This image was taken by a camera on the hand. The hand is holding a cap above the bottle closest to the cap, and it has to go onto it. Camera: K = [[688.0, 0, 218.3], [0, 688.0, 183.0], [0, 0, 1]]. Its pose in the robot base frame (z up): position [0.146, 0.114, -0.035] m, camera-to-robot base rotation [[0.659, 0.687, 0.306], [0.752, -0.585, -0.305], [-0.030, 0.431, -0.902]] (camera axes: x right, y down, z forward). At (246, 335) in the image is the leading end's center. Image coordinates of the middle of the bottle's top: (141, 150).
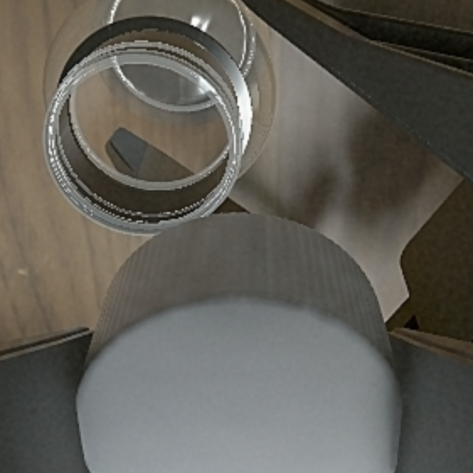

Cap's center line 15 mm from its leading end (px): (246, 419)

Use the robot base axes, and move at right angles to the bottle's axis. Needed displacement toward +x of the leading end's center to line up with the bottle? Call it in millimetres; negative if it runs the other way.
-22

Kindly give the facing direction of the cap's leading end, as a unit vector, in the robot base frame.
[0.00, 0.01, -1.00]
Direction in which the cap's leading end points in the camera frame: [0.03, -0.44, 0.90]
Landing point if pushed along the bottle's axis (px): (245, 228)

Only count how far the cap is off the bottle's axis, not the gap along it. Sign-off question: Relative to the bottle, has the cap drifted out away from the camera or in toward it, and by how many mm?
Out away from the camera, 12 mm

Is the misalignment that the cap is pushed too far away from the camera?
Yes

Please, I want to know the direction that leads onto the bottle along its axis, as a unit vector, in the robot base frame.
[0.00, 0.00, -1.00]
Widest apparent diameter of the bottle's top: 203 px
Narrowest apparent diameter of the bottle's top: 183 px
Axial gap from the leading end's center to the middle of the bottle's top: 29 mm
